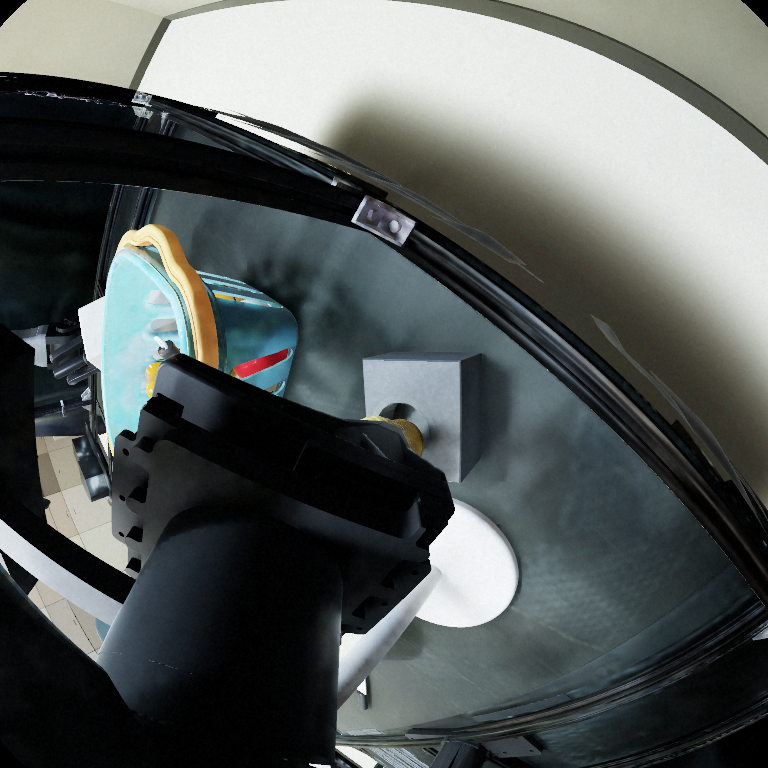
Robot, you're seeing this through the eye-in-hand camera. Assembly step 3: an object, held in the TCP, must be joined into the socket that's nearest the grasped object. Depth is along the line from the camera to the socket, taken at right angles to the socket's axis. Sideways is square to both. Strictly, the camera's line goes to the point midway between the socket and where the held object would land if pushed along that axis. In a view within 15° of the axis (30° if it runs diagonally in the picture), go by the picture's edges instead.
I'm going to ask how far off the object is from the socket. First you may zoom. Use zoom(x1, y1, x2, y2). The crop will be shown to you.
zoom(350, 360, 470, 480)
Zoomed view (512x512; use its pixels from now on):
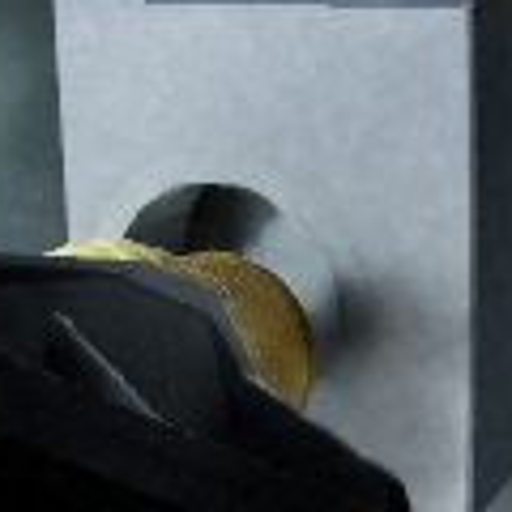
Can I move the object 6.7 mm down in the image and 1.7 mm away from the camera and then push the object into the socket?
Not yet. That move goes the wrong way. Tilt the object's rear end 11° down in the image and 6° towards the camera, pivoting on its leading end. Shift the object 6.7 mm up in the image and 1.7 mm away from the camera. Then push it straight in.
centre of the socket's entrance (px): [222, 307]
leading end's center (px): [247, 346]
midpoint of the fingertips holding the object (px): [104, 396]
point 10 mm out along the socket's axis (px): [187, 328]
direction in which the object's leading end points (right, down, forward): [0.67, -0.08, 0.74]
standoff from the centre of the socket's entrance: 2.6 mm
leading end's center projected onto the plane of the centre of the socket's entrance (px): [255, 340]
